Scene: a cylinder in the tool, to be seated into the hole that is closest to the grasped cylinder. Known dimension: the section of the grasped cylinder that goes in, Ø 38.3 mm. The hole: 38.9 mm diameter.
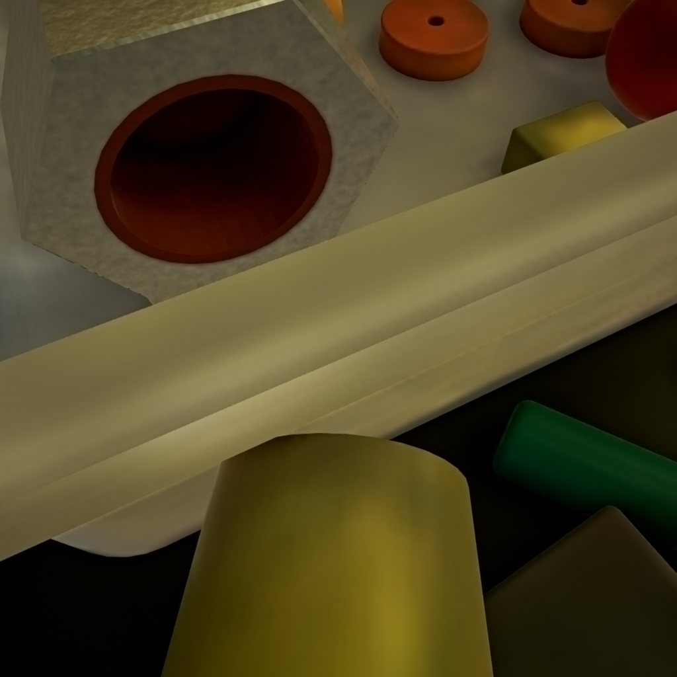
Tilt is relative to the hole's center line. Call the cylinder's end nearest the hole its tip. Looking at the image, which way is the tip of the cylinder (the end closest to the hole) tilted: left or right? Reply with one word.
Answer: right
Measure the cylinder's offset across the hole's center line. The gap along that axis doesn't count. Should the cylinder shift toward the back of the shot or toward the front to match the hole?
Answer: Toward the back
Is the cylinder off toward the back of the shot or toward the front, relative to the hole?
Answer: Toward the front
